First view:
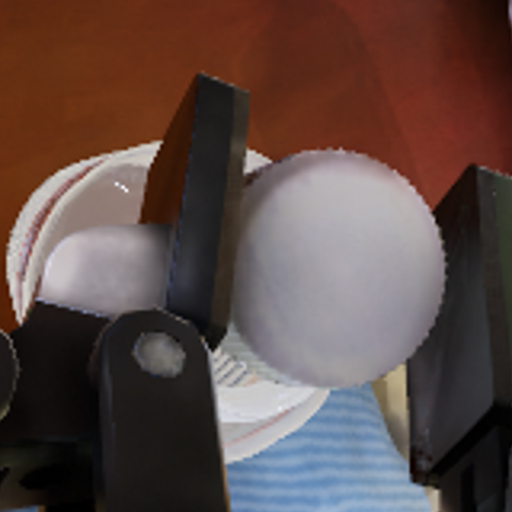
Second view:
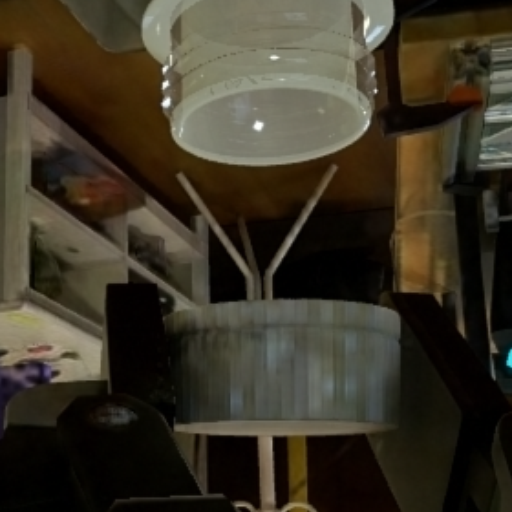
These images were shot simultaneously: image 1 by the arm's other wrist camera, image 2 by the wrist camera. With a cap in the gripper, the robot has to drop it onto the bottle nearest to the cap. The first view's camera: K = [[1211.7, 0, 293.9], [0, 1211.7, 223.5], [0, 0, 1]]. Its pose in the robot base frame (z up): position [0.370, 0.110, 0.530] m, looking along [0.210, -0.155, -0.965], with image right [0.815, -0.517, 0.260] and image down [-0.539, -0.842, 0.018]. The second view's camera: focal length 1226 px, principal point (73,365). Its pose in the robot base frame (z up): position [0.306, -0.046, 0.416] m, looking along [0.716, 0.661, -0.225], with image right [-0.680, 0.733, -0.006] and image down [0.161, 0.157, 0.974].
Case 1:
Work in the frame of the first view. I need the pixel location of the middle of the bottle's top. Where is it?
(259,334)
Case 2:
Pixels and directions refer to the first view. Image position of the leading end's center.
(301,272)
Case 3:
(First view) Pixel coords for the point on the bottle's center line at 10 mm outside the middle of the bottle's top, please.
(275,341)
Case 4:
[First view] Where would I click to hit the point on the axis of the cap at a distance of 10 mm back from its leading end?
(324,269)
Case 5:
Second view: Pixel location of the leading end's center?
(279,318)
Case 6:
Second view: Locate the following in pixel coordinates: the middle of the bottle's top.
(269,128)
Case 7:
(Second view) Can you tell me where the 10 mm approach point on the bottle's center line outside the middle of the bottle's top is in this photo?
(272,202)
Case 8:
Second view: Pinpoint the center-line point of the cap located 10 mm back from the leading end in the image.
(280,394)
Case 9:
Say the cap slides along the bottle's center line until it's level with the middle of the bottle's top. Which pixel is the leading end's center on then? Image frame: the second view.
(274,160)
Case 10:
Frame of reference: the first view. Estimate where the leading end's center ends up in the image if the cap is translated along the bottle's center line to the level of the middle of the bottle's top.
(262,264)
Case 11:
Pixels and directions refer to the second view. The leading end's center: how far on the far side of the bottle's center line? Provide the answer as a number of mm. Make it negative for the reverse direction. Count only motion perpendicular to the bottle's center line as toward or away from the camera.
11
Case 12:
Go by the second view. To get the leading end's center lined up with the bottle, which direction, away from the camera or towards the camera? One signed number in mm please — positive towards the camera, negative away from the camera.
11
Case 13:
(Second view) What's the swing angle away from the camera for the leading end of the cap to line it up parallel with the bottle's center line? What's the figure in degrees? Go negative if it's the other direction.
6
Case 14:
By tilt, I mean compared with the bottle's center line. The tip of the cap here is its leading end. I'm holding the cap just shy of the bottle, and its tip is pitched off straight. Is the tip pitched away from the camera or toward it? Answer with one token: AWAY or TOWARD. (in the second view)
TOWARD
